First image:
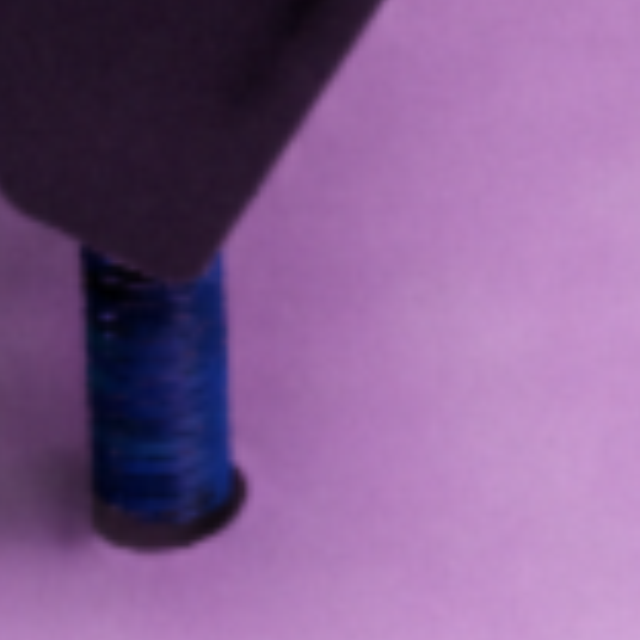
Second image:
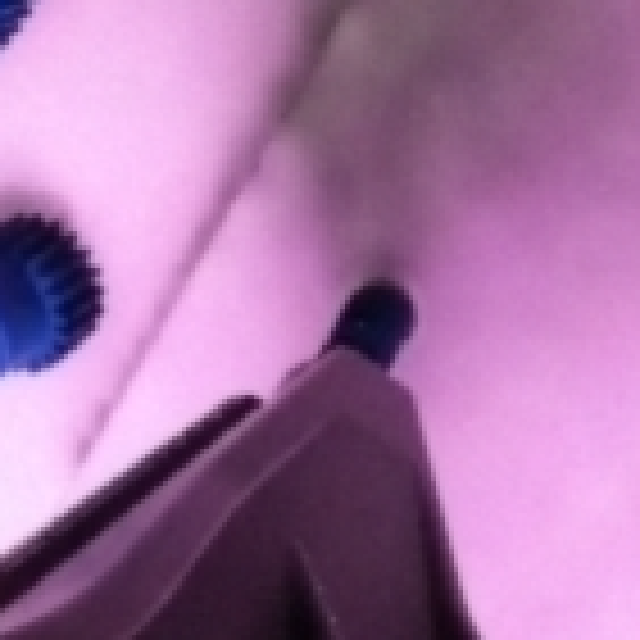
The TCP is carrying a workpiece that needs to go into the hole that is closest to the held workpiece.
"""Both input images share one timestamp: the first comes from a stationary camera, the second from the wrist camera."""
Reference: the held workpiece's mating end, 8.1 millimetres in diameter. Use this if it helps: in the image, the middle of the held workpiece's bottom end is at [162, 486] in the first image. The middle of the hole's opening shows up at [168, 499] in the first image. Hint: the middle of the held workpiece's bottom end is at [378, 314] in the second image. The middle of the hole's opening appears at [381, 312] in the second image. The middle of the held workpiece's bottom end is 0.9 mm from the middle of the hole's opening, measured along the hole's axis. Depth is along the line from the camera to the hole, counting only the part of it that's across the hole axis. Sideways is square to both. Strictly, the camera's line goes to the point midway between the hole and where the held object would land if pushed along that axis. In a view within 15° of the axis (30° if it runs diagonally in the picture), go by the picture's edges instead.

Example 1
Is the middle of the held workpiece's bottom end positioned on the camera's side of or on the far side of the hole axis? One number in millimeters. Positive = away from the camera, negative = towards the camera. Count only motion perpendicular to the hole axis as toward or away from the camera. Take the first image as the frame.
0
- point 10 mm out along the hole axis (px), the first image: [136, 362]
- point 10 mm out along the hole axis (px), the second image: [347, 348]
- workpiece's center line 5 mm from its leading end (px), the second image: [368, 335]
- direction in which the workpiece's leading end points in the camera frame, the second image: [0.29, -0.49, 0.83]
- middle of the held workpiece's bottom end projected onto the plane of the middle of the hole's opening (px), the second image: [381, 310]
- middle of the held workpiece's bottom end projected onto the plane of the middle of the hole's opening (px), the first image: [165, 498]
